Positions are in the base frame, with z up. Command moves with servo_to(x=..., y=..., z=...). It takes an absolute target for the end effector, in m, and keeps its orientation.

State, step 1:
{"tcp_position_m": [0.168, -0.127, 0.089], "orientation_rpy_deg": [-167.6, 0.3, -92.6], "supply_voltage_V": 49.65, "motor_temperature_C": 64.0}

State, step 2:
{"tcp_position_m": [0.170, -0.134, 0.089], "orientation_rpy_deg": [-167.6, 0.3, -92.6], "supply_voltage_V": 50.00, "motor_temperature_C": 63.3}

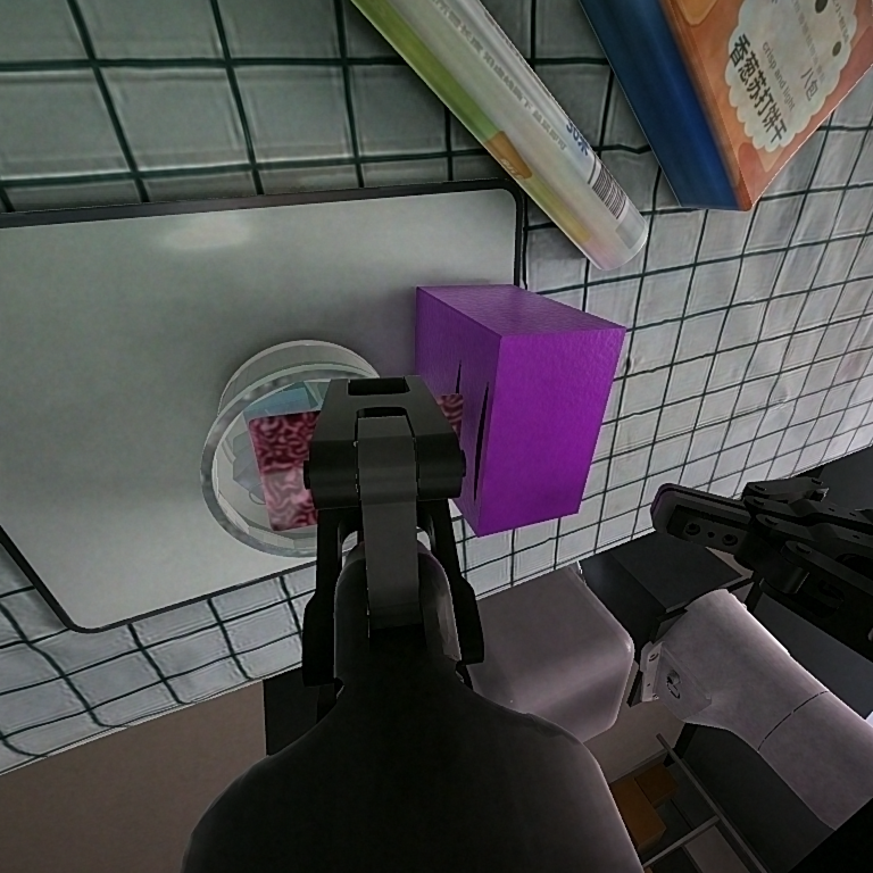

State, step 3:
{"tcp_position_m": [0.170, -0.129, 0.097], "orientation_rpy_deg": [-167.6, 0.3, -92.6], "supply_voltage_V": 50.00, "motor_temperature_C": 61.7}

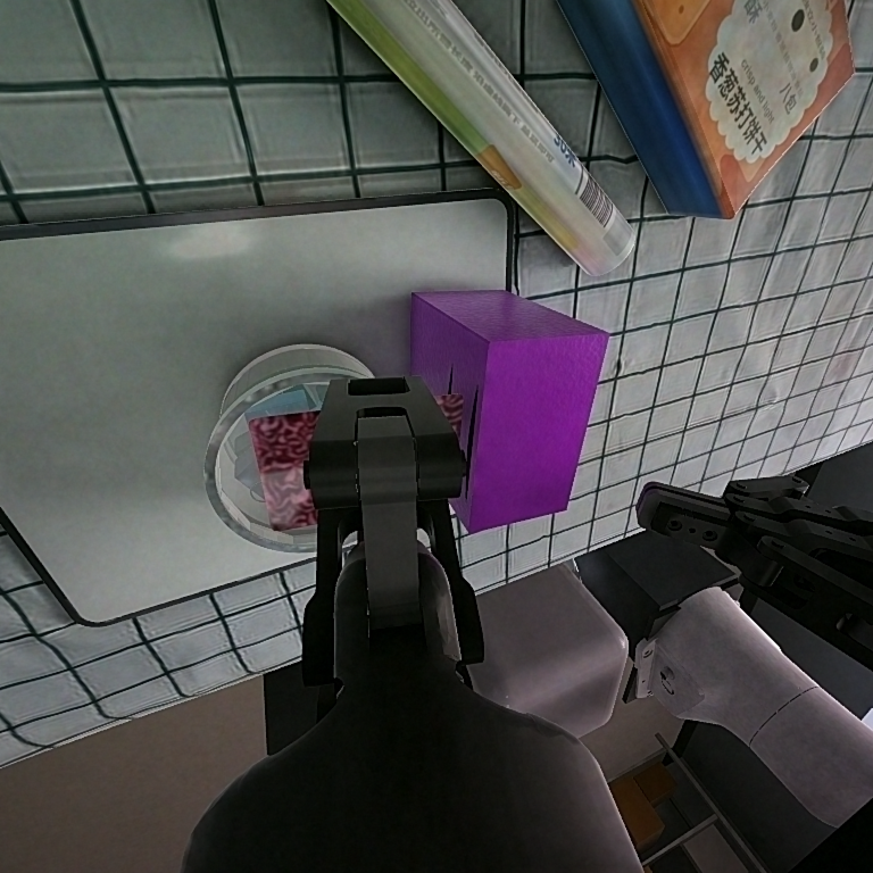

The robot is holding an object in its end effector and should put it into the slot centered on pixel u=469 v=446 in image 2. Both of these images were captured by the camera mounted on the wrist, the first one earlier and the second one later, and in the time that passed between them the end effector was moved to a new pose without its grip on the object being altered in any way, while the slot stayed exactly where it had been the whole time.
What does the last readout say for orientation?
[-167.6, 0.3, -92.6]

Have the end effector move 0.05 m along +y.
servo_to(x=0.170, y=-0.079, z=0.097)
